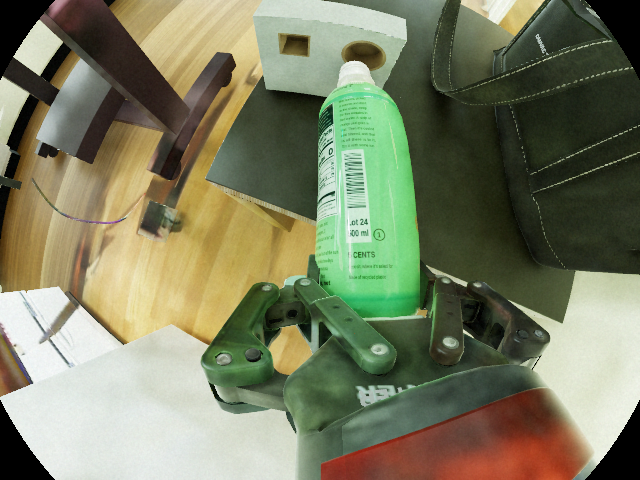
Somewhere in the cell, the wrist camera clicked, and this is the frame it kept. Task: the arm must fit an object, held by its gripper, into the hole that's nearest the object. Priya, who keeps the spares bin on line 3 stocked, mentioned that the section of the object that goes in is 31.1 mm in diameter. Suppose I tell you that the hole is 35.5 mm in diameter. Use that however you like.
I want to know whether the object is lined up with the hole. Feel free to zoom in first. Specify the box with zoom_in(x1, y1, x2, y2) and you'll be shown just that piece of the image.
zoom_in(250, 10, 420, 180)
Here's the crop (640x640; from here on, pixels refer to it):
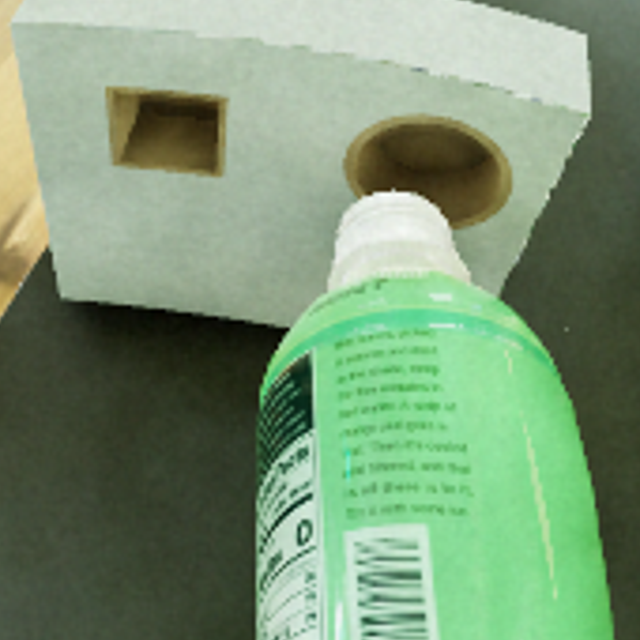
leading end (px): (392, 228)
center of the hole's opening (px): (428, 175)
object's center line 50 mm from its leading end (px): (407, 375)
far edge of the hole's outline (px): (421, 222)
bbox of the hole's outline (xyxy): [355, 122, 502, 223]
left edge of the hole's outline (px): (354, 165)
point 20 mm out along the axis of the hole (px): (421, 229)
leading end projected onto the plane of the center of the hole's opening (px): (396, 197)
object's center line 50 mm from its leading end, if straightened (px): (369, 384)
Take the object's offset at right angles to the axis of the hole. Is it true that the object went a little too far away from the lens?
Yes
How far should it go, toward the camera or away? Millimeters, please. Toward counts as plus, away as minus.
+9.6 mm
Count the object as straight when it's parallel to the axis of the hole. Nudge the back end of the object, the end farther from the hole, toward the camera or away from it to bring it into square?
Away from it
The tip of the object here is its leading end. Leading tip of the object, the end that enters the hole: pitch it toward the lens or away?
Toward the lens
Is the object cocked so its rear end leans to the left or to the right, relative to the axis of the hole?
right
